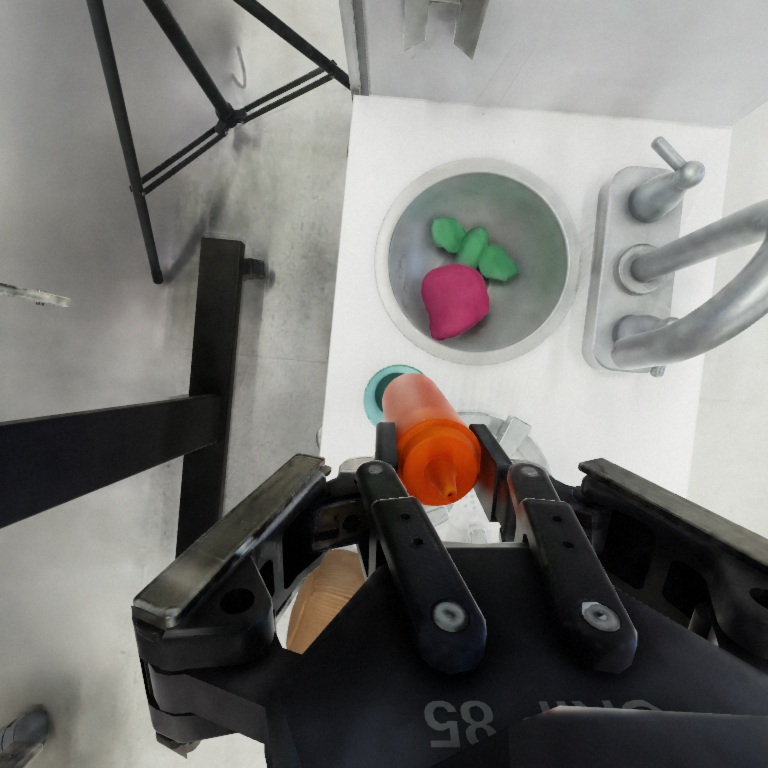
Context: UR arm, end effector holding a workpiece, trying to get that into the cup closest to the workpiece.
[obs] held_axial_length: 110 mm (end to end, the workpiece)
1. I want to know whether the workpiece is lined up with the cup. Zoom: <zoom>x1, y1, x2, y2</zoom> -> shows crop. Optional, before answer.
<zoom>300, 350, 480, 530</zoom>
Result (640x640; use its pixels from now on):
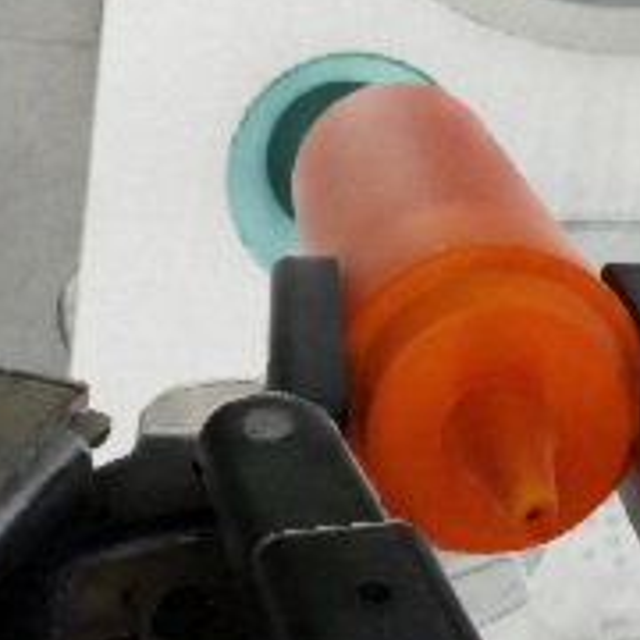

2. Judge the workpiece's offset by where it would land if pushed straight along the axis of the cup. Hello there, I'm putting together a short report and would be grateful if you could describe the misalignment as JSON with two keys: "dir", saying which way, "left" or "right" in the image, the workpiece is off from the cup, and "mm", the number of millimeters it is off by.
{"dir": "right", "mm": 6.1}

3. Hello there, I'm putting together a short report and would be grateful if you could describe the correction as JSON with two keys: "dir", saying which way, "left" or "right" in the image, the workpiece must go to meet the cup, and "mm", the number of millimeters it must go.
{"dir": "left", "mm": 6.1}

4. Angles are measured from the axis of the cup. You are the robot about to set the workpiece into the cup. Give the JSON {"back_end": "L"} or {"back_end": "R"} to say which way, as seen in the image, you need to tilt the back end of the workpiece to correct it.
{"back_end": "L"}

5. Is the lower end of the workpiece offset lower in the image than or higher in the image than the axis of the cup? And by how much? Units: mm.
higher, 1.9 mm

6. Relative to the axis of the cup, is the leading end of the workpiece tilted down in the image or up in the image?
up

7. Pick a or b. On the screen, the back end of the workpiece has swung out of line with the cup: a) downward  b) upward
a

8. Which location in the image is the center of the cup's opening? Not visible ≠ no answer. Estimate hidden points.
[353, 180]

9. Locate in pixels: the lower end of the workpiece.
[396, 182]

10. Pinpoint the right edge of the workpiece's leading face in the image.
[500, 180]

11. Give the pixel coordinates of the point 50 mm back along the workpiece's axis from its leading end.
[441, 290]

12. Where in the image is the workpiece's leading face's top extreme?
[399, 79]

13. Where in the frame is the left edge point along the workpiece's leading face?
[291, 184]

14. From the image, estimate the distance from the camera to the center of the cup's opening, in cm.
26.5 cm

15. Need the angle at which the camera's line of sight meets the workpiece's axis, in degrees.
17 degrees

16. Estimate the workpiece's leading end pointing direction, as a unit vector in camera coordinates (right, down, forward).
[-0.05, -0.23, 0.97]

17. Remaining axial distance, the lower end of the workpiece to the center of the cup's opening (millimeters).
Hard to tell from nearly end-on: roughly 28 to 55 mm. A look from the side would settle it.

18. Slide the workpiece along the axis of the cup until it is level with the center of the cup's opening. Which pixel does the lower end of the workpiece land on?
[387, 169]

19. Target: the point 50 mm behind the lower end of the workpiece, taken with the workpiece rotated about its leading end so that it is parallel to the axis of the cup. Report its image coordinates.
[417, 210]

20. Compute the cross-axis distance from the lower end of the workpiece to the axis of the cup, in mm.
6.4 mm
